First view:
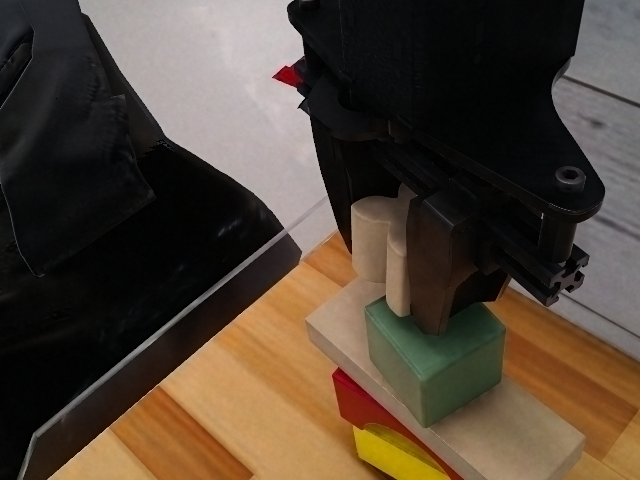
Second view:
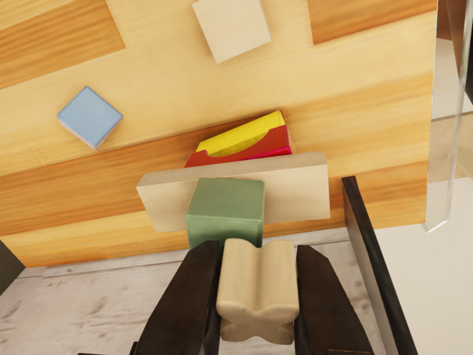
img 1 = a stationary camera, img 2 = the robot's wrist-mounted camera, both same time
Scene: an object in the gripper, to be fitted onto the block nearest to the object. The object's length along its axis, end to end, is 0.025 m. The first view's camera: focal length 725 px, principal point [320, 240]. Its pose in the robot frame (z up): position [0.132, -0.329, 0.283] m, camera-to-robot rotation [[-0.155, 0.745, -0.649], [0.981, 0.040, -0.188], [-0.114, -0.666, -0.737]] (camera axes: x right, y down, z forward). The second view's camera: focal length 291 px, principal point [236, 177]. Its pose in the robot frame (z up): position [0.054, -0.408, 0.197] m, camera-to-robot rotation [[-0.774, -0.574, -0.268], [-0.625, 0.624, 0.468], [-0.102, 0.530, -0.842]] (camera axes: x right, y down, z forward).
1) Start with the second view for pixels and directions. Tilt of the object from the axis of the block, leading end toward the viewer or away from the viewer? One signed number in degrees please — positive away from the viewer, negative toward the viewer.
-5
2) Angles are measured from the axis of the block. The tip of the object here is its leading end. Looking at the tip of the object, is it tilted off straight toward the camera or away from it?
Toward
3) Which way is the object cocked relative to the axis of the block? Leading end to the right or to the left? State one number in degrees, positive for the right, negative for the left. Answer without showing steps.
-1
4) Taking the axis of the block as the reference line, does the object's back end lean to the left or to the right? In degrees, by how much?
Right, 1 degree
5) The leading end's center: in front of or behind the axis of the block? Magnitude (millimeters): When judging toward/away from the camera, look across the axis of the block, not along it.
Behind, 0.3 mm
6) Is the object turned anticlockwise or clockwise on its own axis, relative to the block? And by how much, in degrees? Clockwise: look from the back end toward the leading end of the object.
Anticlockwise, 1 degree
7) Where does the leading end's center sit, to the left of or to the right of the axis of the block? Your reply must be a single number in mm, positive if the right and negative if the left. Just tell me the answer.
13.4
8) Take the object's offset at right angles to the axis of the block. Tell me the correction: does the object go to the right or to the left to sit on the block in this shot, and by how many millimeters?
To the left, 13.4 millimeters
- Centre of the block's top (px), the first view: [433, 315]
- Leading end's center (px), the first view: [409, 275]
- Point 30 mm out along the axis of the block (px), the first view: [433, 243]
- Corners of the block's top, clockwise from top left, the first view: [361, 305], [443, 259], [508, 325], [420, 377]
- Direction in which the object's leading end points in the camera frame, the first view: [0.05, 0.71, 0.70]
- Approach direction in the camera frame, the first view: [0.11, 0.67, 0.74]
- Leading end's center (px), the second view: [258, 259]
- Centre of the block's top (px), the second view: [224, 248]
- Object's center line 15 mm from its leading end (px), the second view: [257, 296]
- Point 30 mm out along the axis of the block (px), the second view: [210, 321]
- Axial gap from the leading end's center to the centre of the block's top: 3.0 mm
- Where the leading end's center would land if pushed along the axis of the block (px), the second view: [258, 253]
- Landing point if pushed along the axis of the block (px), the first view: [409, 282]
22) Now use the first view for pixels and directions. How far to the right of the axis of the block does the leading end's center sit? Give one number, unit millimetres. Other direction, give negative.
-6.5
